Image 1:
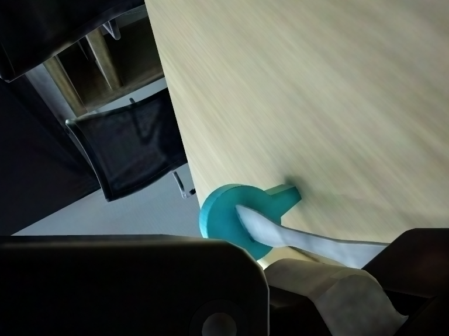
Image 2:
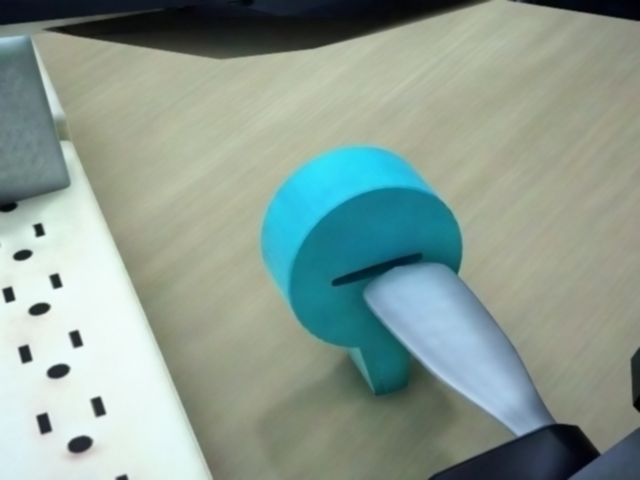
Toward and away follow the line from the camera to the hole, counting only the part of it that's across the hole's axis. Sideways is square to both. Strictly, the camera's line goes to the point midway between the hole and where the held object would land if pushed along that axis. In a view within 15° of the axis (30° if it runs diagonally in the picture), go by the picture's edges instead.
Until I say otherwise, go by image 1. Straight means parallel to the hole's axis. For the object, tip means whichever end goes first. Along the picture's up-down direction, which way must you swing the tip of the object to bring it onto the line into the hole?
Upward
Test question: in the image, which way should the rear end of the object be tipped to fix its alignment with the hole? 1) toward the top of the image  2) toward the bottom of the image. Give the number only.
2
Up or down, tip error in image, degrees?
Down 3°
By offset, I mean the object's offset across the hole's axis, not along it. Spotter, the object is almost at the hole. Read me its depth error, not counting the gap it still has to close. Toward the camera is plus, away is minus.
+3.3 mm
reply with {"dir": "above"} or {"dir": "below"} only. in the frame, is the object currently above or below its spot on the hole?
{"dir": "above"}
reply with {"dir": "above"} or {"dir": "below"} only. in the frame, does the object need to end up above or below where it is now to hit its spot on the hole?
{"dir": "below"}
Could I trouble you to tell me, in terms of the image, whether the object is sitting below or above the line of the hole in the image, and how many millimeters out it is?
Above, 1.5 mm
